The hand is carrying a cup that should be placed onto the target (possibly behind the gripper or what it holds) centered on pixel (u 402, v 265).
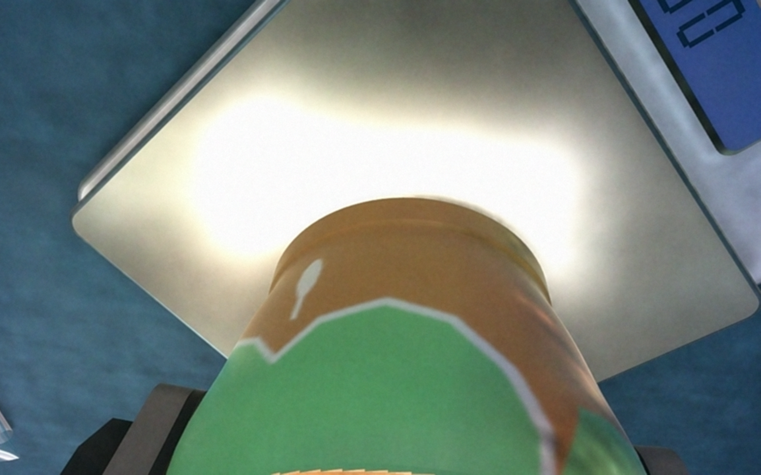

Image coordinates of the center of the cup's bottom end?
(405, 304)

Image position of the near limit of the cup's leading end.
(408, 194)

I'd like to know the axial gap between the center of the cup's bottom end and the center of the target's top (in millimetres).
10 mm

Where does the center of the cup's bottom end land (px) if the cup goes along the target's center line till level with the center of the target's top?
(406, 270)

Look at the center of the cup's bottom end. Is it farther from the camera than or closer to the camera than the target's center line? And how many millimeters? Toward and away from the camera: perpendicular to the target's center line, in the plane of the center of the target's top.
farther, 1 mm

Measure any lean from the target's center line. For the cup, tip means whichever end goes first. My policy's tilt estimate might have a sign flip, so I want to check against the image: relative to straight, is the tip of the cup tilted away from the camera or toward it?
The tip is tilted toward the camera.

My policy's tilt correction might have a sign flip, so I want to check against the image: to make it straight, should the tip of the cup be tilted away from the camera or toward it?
The tip should be tilted away from the camera.

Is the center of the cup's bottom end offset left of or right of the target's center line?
right

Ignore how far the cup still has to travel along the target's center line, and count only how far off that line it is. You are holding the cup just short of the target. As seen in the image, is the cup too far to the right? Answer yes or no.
Yes

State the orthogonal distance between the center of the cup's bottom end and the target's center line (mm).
1 mm
